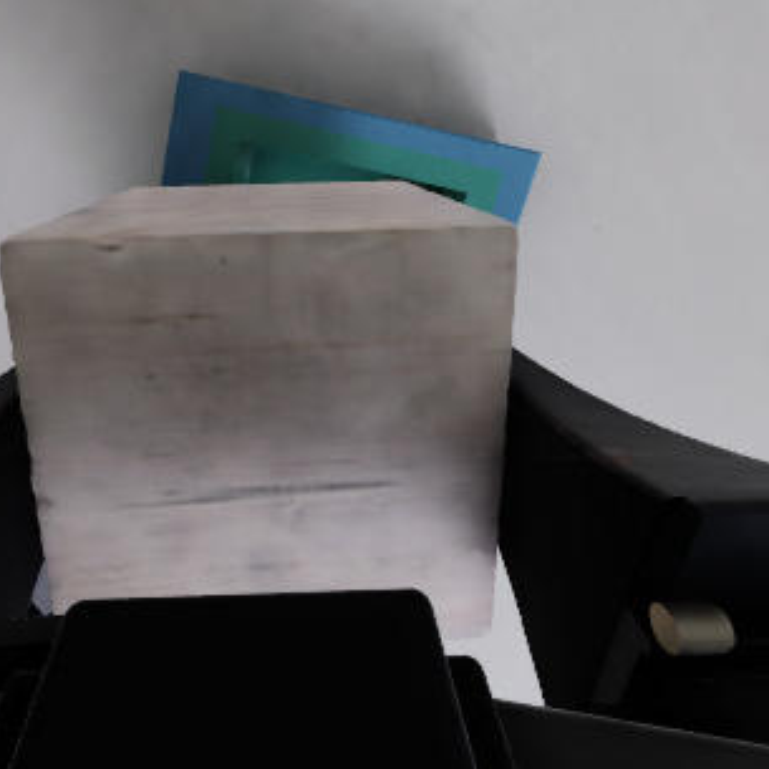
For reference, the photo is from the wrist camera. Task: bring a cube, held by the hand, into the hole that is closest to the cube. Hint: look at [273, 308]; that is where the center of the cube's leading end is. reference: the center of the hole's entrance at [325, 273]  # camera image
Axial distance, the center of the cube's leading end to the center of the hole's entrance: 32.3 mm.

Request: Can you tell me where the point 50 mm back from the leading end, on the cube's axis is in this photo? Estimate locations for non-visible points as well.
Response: [271, 381]
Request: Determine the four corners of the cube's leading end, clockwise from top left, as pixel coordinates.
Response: [134, 187], [402, 179], [397, 416], [156, 425]
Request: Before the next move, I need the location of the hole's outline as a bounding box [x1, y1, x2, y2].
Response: [199, 139, 467, 395]
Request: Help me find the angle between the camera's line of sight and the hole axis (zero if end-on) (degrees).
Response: 15°
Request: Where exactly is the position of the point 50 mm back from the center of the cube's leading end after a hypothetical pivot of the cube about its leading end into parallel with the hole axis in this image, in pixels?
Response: [244, 382]
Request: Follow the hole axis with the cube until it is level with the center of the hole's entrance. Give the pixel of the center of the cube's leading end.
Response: [284, 280]
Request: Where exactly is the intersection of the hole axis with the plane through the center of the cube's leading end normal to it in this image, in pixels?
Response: [322, 300]
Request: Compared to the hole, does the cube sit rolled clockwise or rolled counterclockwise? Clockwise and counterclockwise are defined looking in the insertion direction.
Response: Counterclockwise
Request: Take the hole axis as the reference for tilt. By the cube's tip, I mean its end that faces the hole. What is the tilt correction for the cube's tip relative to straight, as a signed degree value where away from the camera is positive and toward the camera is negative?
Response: -2°
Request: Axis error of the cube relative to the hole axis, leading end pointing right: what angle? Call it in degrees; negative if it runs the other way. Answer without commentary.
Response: -7
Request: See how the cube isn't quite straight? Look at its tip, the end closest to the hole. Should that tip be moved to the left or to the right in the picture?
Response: Right
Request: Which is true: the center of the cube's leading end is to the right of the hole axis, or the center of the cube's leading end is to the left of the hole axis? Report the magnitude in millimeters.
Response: Left, 14 mm
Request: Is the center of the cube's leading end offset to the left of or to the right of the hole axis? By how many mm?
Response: Left, 14 mm
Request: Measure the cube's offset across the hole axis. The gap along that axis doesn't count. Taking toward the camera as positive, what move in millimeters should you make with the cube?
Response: 7 mm
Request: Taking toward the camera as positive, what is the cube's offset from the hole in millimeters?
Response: -7 mm
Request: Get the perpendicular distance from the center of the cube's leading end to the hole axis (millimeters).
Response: 16 mm
